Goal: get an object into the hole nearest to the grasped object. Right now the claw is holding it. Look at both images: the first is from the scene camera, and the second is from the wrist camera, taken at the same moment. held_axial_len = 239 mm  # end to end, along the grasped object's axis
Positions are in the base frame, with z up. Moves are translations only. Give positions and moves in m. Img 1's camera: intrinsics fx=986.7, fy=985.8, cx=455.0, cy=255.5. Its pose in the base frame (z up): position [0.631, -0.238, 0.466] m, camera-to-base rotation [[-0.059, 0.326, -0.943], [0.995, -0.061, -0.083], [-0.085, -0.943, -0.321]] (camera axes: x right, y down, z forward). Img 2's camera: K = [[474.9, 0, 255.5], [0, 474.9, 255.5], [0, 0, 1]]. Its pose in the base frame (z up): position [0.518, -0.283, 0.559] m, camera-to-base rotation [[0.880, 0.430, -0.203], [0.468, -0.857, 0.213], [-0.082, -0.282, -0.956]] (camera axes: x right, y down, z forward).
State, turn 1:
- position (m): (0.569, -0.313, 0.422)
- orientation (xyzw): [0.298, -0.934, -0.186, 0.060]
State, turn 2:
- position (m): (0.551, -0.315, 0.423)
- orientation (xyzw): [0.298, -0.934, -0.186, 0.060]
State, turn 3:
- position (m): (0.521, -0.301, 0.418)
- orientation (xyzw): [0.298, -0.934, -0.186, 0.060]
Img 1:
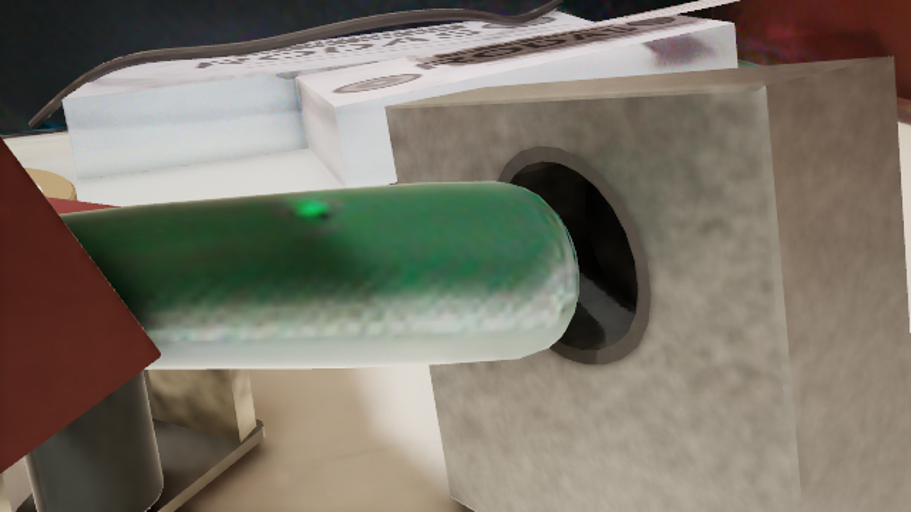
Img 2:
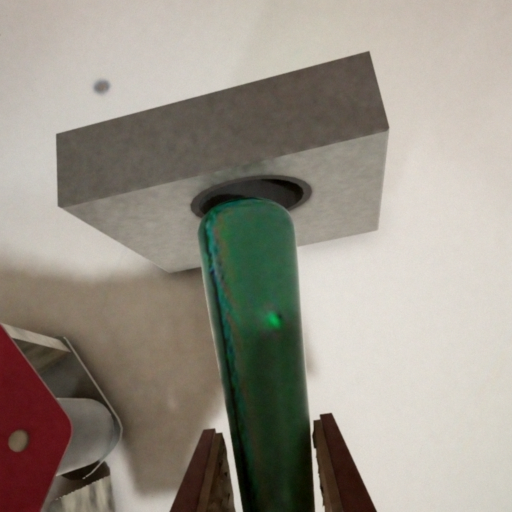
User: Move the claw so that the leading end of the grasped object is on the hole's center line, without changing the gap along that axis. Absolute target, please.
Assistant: (0.524, -0.299, 0.420)
